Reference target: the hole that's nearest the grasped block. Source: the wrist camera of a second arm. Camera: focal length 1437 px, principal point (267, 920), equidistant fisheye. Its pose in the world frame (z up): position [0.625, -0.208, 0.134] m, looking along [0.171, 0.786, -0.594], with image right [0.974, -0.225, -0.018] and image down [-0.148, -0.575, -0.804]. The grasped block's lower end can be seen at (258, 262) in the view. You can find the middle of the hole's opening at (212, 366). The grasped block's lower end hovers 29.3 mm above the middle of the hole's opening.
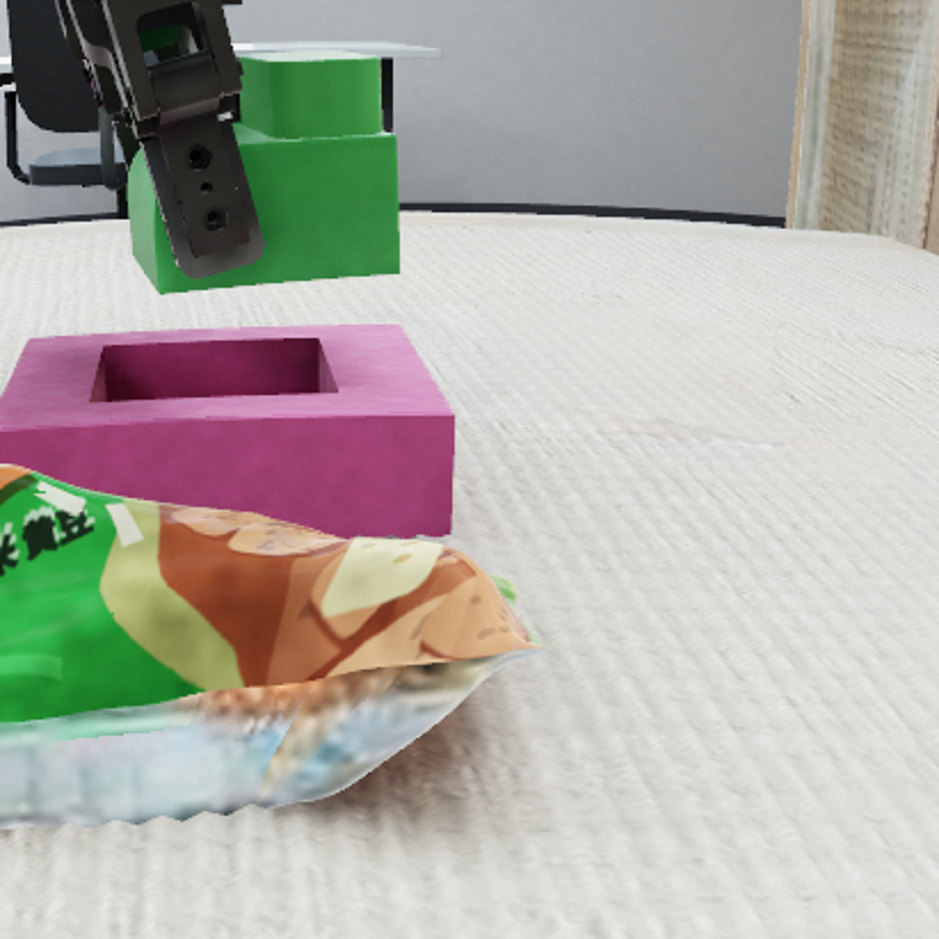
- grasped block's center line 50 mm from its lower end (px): (248, 85)
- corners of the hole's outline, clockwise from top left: (103, 345), (319, 337), (339, 393), (88, 403)
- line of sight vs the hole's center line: 75.7°
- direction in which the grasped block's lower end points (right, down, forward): [0.05, 0.80, 0.60]
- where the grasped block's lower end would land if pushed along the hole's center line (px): (260, 362)
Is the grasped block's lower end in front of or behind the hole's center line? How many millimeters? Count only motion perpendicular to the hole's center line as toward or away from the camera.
Hard to tell from this view: probably between 3.0 mm in front and 9.0 mm behind. A closer look or another angle would help.
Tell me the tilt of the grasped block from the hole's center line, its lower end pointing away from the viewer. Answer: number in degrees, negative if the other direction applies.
0.6
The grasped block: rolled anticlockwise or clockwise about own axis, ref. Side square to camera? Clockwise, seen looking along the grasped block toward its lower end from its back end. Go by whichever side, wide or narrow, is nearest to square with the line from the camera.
anticlockwise
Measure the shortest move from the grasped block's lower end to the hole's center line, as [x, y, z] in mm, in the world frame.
[-13.8, -0.3, 0.0]
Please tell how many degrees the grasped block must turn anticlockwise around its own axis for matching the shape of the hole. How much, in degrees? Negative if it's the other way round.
-8.5
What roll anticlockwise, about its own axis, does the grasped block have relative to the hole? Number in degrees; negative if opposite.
8.5
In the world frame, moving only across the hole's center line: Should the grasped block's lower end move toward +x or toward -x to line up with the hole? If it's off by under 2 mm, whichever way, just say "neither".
-x
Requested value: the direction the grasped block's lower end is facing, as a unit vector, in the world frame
[0.04, 0.00, -1.00]
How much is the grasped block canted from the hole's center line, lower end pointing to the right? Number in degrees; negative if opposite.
2.0
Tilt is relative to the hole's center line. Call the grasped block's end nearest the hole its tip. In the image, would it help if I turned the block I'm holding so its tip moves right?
No
